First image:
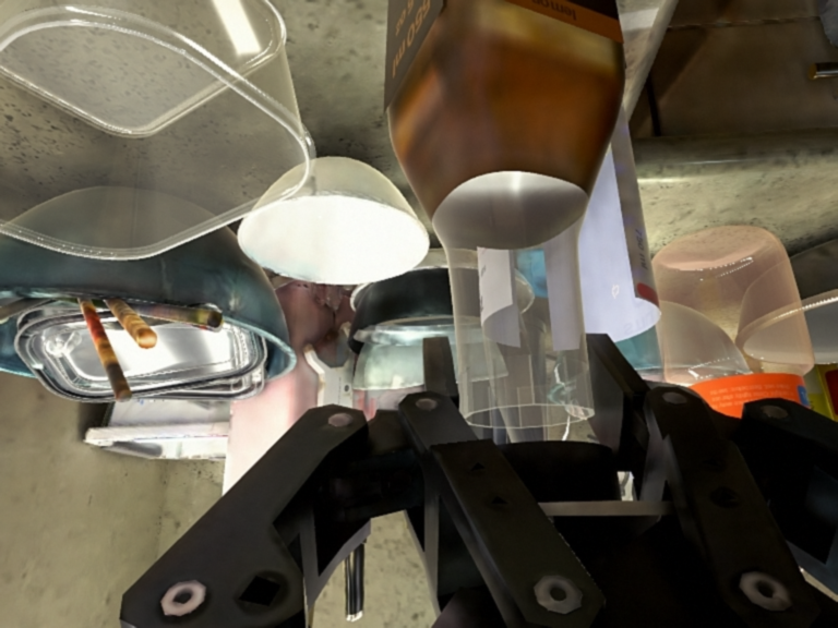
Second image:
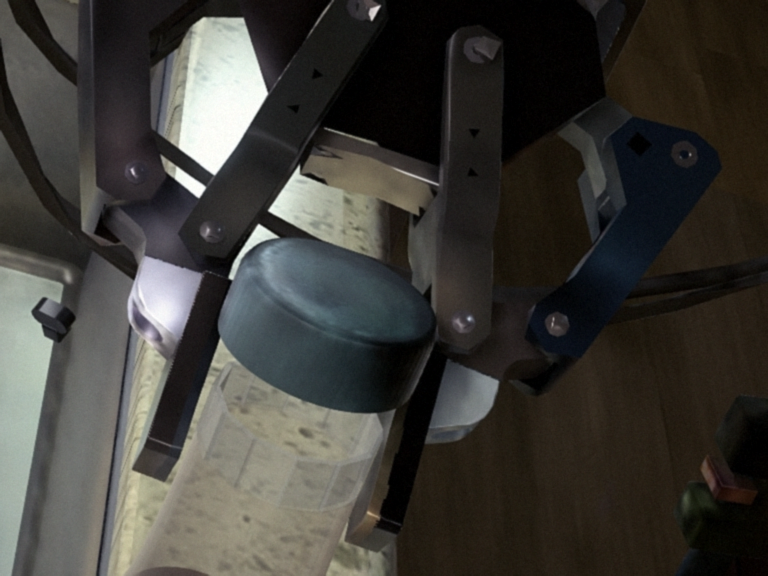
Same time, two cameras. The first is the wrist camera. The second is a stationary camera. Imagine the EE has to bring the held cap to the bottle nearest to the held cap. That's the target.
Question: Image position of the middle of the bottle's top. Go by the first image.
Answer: (526, 417)
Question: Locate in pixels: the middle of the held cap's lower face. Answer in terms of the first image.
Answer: (529, 457)
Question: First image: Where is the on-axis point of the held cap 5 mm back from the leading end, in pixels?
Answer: (531, 478)
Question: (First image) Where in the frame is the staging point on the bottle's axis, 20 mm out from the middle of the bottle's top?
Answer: (532, 496)
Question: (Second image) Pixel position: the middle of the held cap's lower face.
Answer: (315, 355)
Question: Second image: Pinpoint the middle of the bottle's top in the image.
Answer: (299, 408)
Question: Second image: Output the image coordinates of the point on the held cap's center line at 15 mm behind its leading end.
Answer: (341, 290)
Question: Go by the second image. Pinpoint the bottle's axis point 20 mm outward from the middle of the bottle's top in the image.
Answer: (332, 326)
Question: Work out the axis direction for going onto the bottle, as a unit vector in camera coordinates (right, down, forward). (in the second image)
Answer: [-0.34, 0.81, 0.48]
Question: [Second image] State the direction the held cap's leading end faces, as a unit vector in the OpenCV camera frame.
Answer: [-0.35, 0.84, 0.41]
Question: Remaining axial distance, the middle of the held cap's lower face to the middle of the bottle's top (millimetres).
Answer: 10.8 mm
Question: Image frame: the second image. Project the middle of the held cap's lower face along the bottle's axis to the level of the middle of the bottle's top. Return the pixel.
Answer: (297, 399)
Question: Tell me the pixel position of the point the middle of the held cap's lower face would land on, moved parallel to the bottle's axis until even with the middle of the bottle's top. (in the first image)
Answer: (526, 414)
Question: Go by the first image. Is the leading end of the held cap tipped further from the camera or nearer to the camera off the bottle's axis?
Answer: Further
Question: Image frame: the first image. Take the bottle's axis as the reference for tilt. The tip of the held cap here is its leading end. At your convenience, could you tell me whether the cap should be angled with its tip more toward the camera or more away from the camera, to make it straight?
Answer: Toward
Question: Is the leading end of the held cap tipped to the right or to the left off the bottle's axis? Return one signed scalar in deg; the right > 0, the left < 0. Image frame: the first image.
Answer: -1
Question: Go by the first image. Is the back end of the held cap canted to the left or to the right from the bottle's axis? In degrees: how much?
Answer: Right, 1 degree
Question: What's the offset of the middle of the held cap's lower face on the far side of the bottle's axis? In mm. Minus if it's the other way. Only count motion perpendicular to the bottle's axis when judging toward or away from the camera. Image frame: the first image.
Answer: -3.4
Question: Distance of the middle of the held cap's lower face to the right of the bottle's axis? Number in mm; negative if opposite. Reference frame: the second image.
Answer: -1.0
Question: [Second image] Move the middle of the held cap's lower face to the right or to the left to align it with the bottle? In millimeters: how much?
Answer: Right, 1.0 mm
